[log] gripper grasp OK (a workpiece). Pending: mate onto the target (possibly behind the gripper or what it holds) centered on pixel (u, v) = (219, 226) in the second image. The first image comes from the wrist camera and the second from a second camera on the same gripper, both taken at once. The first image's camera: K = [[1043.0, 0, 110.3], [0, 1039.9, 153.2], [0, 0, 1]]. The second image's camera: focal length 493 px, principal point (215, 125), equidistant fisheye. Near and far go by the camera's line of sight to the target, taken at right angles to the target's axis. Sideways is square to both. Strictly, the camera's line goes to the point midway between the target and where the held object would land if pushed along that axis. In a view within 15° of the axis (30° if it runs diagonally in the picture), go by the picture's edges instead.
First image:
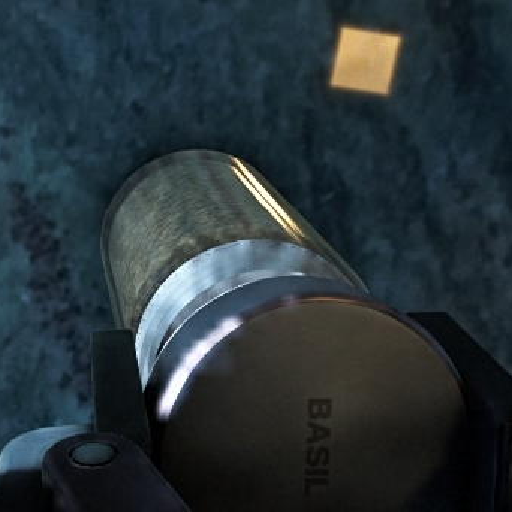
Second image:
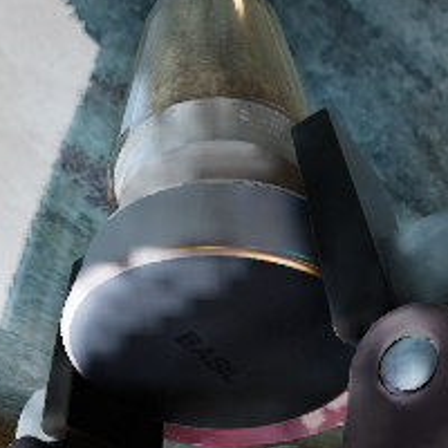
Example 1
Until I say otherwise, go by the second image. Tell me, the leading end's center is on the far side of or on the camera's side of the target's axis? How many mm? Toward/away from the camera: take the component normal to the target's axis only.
Far side, 0.3 mm

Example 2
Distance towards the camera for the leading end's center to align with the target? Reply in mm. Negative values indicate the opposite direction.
0.3

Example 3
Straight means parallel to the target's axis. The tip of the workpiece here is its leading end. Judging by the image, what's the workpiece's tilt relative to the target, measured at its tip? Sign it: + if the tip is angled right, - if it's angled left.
2°

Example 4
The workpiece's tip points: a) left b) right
b

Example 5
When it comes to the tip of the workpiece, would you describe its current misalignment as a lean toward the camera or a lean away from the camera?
Away

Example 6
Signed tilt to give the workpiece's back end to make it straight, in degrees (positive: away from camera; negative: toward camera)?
+6°
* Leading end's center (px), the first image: (288, 424)
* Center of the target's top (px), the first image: (267, 381)
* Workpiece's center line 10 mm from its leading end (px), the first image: (307, 450)
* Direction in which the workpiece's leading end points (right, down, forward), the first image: [-0.09, -0.09, 0.99]
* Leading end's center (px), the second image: (223, 291)
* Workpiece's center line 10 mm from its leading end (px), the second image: (222, 340)
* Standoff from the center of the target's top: 14.3 mm
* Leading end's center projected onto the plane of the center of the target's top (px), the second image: (221, 227)
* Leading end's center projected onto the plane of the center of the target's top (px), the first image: (268, 384)
